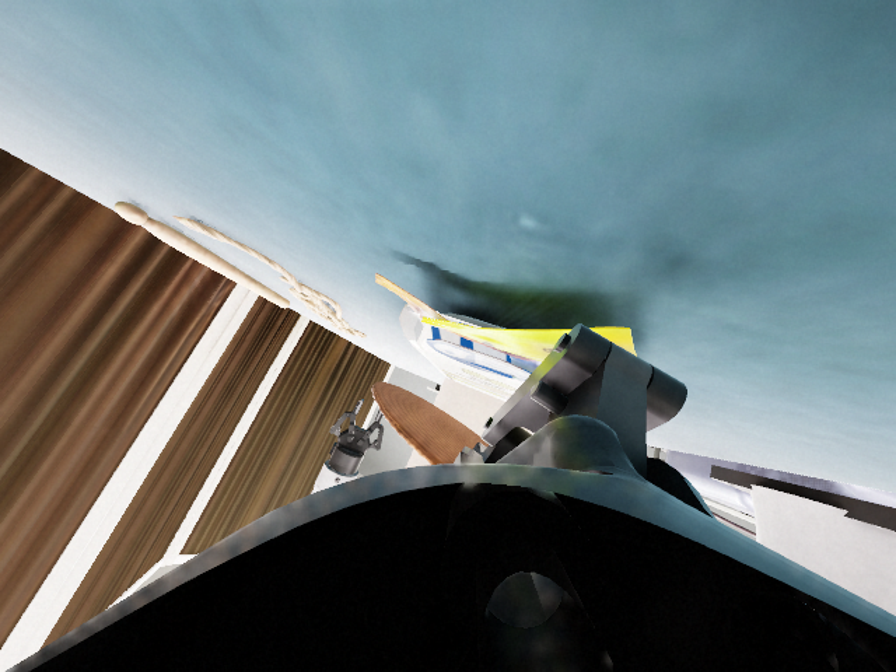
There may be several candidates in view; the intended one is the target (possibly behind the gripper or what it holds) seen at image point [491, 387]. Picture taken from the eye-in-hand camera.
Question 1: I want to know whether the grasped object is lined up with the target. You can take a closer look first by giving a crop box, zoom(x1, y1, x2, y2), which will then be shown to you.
zoom(280, 242, 710, 672)
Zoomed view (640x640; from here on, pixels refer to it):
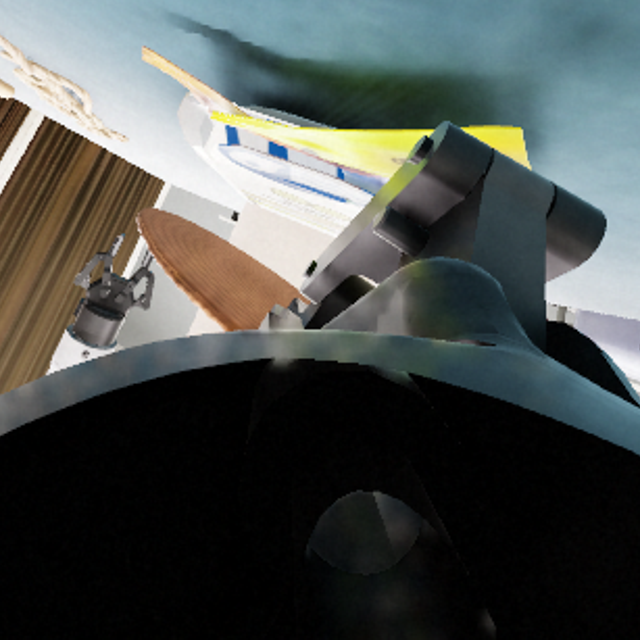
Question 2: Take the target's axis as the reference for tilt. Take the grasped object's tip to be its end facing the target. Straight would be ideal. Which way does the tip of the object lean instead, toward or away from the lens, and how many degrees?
Toward the lens, 3.1°
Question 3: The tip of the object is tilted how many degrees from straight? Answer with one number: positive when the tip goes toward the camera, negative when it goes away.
+3.1°
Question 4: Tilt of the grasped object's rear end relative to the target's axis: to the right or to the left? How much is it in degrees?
12.4° left
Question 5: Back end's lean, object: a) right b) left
b
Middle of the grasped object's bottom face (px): [280, 300]
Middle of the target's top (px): [314, 216]
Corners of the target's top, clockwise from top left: [176, 136], [495, 256], [383, 257], [245, 201]
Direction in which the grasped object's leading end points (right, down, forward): [0.56, -0.82, 0.12]
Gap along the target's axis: 44.2 mm
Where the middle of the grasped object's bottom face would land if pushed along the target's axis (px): [312, 214]
